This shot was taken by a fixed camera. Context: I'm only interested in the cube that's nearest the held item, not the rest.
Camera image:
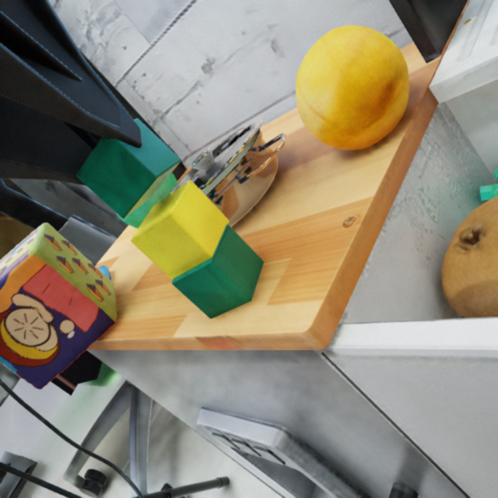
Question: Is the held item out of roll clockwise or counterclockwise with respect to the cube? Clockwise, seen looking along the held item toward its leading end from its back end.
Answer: Counterclockwise
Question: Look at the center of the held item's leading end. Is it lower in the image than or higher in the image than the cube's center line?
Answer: Higher
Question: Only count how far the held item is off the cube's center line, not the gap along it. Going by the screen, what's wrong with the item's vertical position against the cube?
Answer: It's high
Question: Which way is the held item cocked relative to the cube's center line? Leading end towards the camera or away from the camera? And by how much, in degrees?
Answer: Towards, 15.2°
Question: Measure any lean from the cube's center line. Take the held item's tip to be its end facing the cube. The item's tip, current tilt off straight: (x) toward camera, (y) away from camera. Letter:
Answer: x
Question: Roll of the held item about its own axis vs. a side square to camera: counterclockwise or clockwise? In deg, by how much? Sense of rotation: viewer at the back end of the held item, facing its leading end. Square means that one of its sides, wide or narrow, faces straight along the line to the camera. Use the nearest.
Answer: Clockwise, 32.4°
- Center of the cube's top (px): (160, 209)
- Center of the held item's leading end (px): (153, 189)
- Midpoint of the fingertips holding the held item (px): (124, 160)
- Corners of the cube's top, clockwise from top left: (152, 205), (190, 178), (168, 214), (129, 241)
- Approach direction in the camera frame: [0.65, 0.66, 0.37]
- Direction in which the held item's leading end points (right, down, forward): [0.72, 0.68, 0.12]
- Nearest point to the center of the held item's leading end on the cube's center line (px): (146, 196)
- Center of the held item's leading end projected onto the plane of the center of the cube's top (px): (166, 202)
